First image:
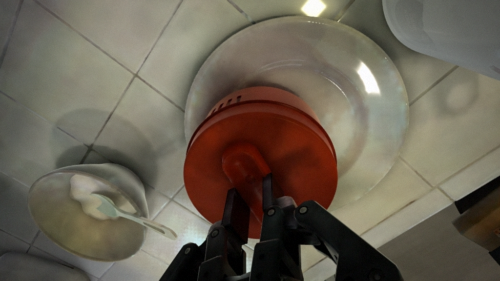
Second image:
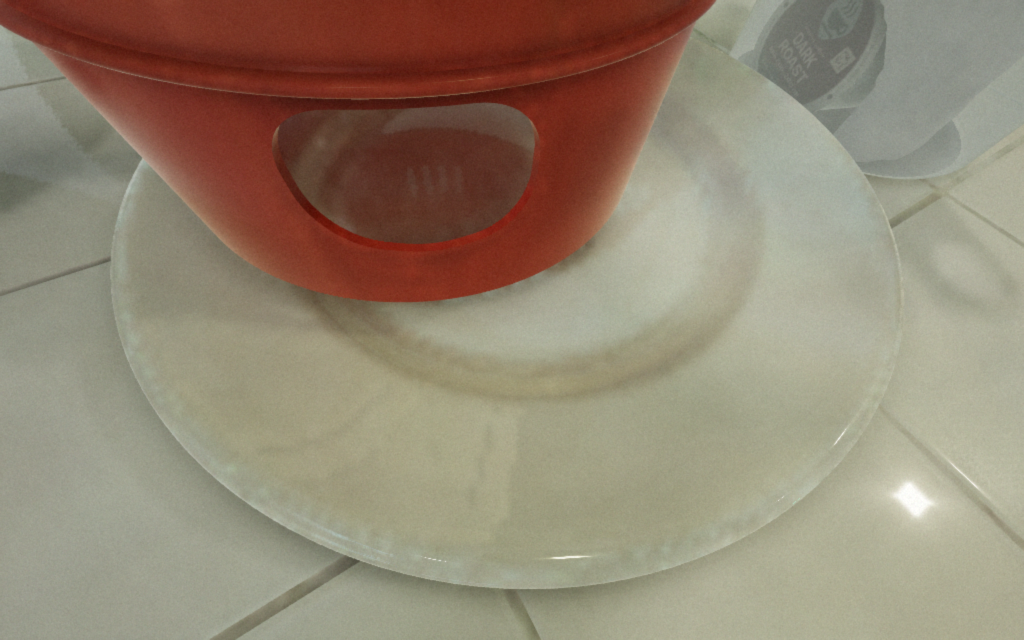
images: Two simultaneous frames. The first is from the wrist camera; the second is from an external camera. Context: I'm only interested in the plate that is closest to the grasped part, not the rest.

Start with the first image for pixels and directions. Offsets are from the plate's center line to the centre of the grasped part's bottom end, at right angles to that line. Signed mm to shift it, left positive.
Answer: -29 mm
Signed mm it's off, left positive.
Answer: 29 mm
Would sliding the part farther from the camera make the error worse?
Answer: Yes
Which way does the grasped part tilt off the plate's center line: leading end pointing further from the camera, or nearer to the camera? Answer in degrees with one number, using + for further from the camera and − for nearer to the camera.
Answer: +0.4
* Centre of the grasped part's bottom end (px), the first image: [261, 146]
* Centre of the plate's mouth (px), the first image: [291, 139]
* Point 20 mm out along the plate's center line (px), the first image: [292, 149]
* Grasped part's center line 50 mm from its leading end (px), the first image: [259, 176]
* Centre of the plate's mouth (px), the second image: [524, 155]
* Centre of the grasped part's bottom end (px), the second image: [423, 125]
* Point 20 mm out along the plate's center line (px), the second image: [531, 85]
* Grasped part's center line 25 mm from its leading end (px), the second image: [407, 20]
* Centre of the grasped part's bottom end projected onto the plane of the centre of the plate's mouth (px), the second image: [426, 142]
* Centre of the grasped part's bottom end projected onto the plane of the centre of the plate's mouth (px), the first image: [261, 144]
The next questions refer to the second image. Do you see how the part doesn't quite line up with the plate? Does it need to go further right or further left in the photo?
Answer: It needs to go further right.
